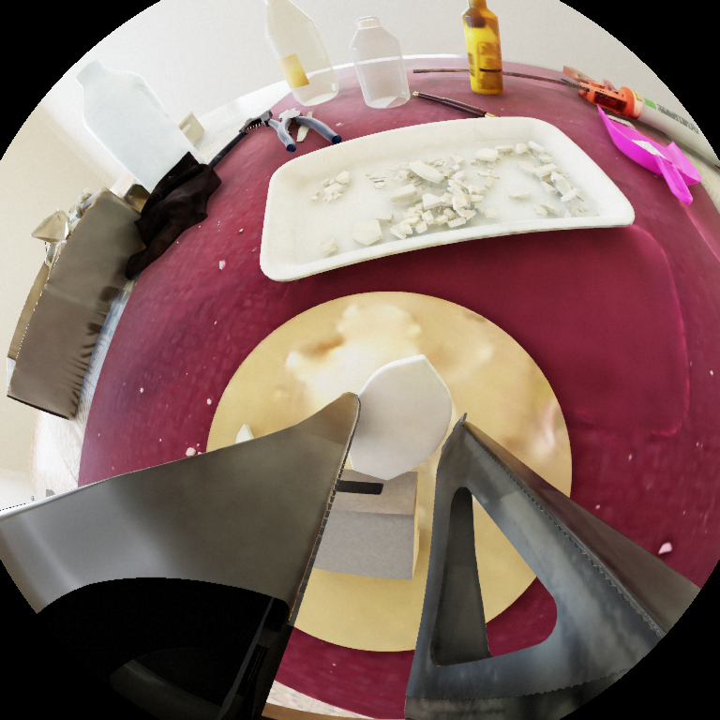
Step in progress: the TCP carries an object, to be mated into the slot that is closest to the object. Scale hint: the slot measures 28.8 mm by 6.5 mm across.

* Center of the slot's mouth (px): (339, 485)
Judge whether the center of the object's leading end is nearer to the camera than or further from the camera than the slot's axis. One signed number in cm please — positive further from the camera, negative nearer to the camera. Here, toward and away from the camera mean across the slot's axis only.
-0.5
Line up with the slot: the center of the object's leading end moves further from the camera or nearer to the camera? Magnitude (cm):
0.5 cm further
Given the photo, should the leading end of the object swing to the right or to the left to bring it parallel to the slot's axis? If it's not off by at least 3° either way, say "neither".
Right
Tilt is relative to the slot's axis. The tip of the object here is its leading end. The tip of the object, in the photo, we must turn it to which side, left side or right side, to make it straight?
right
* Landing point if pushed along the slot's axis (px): (371, 490)
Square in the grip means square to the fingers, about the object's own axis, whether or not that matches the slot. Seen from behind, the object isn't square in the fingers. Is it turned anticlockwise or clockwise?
clockwise
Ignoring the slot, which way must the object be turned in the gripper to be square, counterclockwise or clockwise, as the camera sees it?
It must be turned counterclockwise in the gripper.
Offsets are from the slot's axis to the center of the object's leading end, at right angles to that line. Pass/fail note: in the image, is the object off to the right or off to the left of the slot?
Off to the right
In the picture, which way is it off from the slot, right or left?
right
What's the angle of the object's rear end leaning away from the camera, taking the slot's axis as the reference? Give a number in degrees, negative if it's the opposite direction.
-17
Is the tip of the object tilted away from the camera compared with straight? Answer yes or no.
yes
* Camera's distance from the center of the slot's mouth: 9.7 cm
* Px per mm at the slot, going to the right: 3.0
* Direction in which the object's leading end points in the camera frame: [-0.32, 0.85, 0.42]
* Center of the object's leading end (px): (369, 473)
